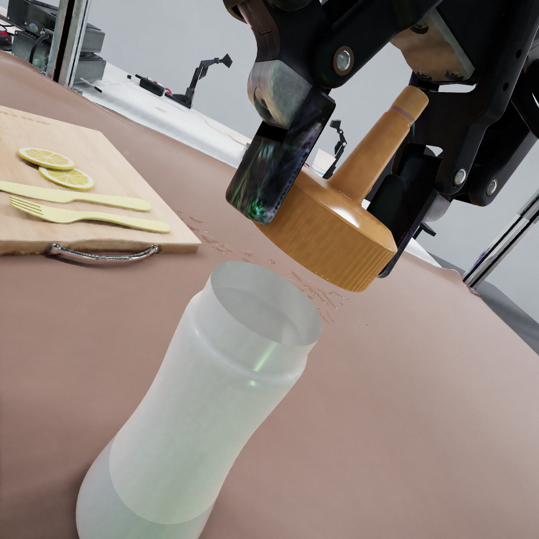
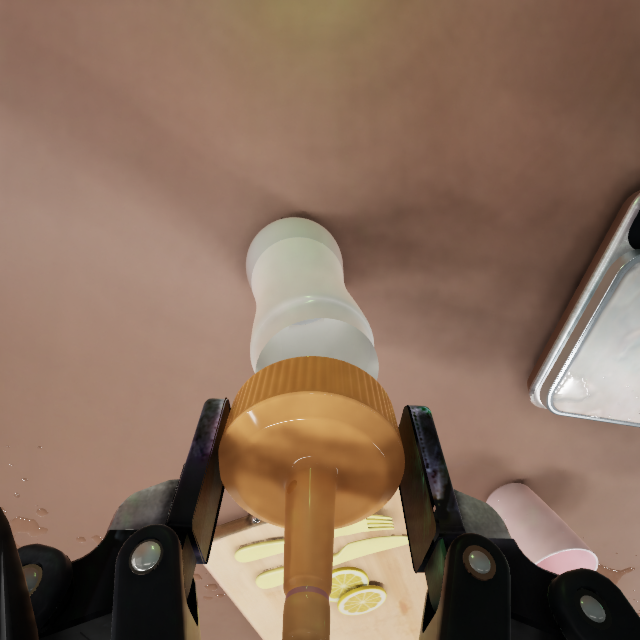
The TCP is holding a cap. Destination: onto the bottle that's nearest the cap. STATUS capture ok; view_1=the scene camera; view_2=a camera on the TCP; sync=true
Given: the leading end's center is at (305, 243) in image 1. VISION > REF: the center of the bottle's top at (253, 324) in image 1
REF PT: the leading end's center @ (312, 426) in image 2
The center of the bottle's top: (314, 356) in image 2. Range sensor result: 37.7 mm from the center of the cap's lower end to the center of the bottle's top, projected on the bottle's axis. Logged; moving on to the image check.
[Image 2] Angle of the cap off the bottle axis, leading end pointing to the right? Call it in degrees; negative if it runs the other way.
+7

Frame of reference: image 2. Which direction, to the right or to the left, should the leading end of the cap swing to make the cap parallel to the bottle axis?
Left

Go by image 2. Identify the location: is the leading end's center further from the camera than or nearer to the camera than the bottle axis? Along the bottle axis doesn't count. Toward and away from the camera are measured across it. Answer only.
Further

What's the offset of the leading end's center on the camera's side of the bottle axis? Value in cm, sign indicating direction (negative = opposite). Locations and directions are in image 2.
-0.32

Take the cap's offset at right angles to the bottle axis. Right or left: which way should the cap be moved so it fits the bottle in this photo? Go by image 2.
right

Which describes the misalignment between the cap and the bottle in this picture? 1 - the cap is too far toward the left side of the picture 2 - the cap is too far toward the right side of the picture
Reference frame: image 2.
1
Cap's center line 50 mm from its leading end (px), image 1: (398, 119)
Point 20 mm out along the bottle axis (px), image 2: (320, 384)
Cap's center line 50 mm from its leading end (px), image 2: (307, 593)
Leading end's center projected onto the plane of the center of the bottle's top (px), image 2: (302, 365)
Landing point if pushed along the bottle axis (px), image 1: (259, 318)
